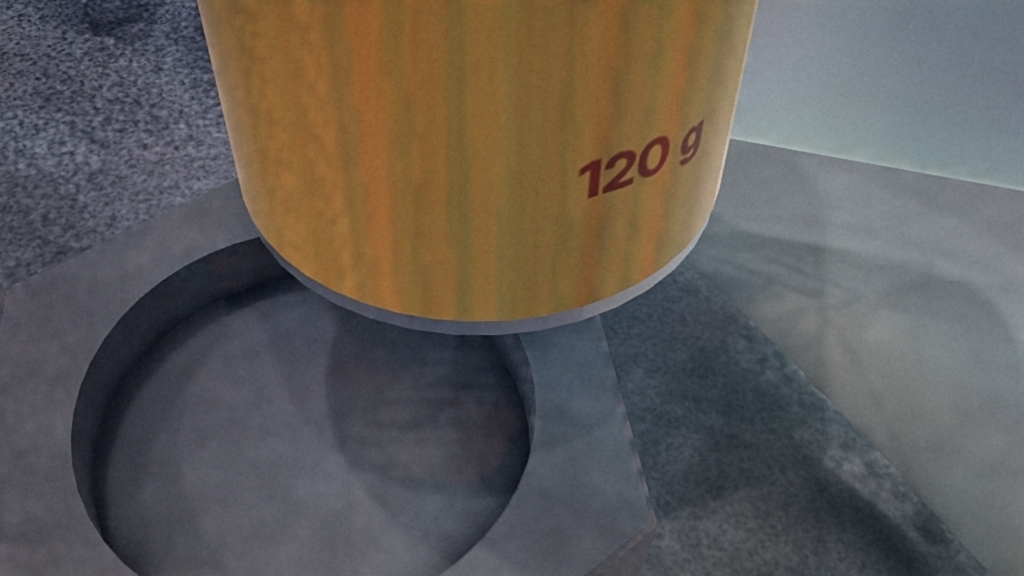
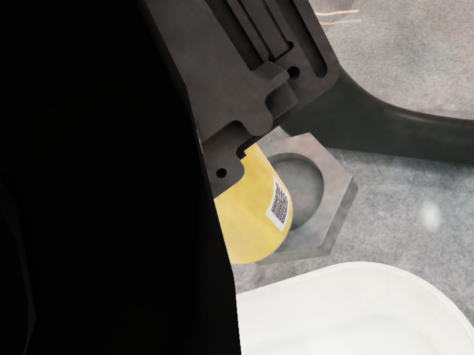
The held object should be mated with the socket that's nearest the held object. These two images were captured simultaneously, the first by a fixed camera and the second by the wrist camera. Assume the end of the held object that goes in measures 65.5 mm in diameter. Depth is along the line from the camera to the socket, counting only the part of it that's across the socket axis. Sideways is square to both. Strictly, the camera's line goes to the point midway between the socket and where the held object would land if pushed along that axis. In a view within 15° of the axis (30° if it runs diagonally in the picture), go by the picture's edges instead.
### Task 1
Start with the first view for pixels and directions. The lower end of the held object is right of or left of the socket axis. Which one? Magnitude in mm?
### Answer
26.0 mm right
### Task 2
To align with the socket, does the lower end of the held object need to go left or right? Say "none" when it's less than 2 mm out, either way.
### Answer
left
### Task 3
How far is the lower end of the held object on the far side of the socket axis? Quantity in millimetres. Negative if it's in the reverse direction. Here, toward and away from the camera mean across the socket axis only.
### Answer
19.4
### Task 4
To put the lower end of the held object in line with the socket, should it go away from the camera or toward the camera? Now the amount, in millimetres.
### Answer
19.4 mm toward
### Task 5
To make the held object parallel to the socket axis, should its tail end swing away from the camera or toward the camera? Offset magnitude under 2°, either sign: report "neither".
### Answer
toward
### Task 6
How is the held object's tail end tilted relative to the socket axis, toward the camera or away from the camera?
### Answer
away
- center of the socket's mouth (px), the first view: (309, 398)
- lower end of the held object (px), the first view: (481, 159)
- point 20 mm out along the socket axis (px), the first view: (295, 317)
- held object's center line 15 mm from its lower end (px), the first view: (480, 68)
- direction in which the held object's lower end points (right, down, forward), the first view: [-0.01, 0.69, 0.72]
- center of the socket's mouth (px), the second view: (279, 191)
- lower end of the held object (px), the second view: (245, 215)
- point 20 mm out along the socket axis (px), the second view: (269, 179)
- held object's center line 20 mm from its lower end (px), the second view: (233, 204)
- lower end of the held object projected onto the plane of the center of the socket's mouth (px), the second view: (261, 231)
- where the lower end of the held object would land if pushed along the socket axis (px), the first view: (475, 287)
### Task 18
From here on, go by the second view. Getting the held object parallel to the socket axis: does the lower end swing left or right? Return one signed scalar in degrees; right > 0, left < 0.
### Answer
1
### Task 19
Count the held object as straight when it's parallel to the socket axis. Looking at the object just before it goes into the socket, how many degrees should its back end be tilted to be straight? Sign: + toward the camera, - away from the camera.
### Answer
-6°
